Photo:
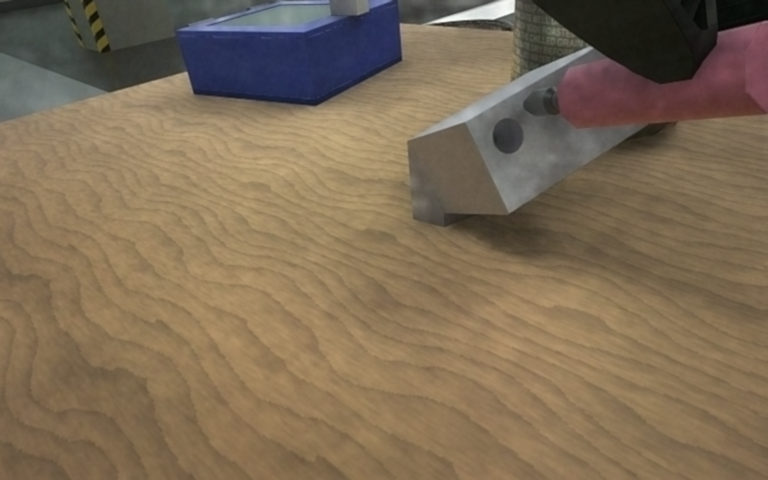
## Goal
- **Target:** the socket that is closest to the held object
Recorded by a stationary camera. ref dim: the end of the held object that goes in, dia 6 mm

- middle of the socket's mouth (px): [508, 136]
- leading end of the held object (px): [528, 104]
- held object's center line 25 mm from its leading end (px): [607, 92]
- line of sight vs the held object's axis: 35°
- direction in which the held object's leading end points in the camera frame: [-0.35, -0.14, 0.93]
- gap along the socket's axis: 1.1 mm
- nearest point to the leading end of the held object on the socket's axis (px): [510, 135]
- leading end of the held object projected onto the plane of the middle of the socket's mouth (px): [525, 105]
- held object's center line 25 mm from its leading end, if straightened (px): [604, 80]
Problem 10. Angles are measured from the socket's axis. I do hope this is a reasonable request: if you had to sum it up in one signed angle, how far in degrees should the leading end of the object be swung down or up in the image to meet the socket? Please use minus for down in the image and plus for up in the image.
-5°
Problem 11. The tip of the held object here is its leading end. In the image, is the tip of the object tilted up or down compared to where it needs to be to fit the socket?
up
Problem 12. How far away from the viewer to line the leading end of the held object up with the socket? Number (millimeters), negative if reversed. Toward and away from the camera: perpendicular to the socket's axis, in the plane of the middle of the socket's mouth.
-6.3
